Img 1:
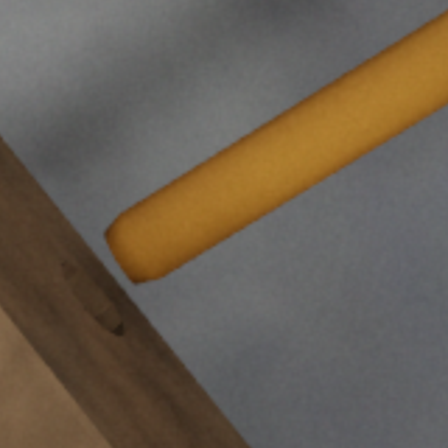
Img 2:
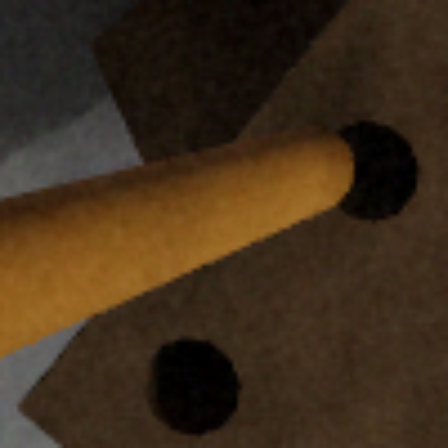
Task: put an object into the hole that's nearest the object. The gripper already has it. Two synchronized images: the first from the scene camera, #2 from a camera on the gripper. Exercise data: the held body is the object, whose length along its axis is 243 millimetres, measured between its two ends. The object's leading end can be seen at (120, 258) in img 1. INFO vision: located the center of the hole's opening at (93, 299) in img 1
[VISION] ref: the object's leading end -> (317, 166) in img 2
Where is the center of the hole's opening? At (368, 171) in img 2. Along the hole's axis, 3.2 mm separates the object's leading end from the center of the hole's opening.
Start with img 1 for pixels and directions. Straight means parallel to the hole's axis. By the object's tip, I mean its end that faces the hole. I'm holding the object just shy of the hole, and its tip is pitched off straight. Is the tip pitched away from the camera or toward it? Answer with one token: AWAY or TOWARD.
TOWARD
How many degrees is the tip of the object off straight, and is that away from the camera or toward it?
5°, toward the camera
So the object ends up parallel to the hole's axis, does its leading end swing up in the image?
No
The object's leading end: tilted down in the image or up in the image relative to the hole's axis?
Up
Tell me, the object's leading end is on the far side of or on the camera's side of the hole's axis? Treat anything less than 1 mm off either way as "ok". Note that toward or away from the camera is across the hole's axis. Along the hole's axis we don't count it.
Far side
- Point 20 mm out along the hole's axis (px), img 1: (272, 146)
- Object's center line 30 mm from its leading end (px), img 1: (423, 72)
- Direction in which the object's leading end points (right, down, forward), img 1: [-0.84, 0.53, 0.12]
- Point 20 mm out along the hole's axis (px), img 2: (316, 238)
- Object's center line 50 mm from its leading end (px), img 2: (158, 221)
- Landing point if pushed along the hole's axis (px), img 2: (325, 156)
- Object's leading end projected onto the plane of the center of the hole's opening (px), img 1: (93, 281)
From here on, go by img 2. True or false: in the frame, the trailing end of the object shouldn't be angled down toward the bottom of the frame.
False
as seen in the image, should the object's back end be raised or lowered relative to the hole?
it should be lowered.
